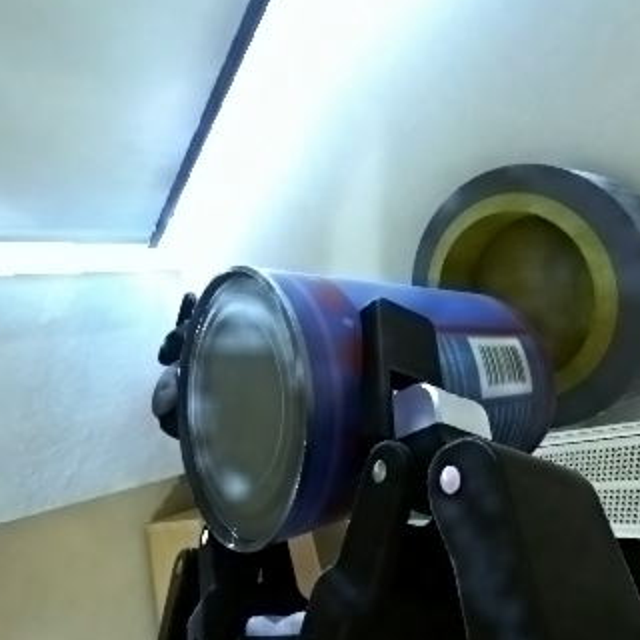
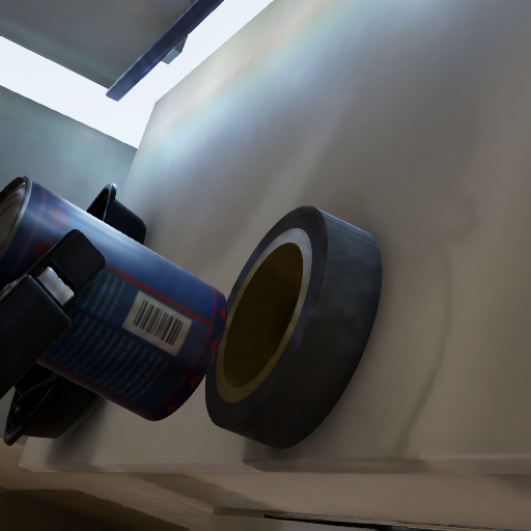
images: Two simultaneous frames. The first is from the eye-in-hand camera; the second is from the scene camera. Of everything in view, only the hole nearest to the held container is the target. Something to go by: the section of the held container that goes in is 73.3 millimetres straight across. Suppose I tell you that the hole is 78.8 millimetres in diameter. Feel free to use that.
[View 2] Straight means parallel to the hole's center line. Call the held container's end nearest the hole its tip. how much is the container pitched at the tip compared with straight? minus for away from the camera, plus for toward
-4.9°
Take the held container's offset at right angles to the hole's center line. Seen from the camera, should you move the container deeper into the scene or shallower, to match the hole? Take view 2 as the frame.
Shallower
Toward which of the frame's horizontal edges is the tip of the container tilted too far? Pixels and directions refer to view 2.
Toward the bottom edge
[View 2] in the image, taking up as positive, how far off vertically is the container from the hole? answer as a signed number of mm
-33.8 mm
